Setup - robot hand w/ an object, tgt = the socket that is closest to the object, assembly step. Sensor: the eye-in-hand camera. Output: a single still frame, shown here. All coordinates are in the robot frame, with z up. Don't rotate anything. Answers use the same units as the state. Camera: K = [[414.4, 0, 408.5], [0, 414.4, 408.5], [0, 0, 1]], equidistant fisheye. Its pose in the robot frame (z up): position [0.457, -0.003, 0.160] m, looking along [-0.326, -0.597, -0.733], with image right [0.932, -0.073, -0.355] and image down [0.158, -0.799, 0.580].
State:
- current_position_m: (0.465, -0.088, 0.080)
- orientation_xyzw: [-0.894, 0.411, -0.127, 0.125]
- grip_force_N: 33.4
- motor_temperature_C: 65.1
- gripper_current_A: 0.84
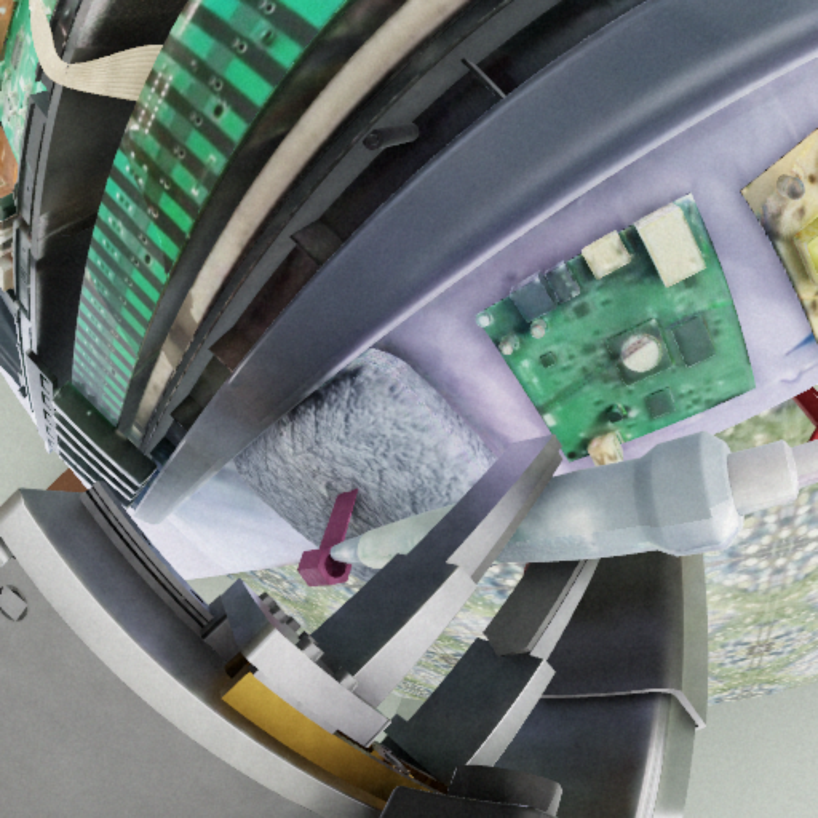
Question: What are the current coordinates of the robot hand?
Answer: (0.465, -0.088, 0.080)
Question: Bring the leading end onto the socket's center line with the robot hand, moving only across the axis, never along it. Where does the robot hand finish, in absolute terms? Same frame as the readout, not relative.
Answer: (0.467, -0.090, 0.085)
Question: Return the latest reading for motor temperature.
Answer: 65.1 C
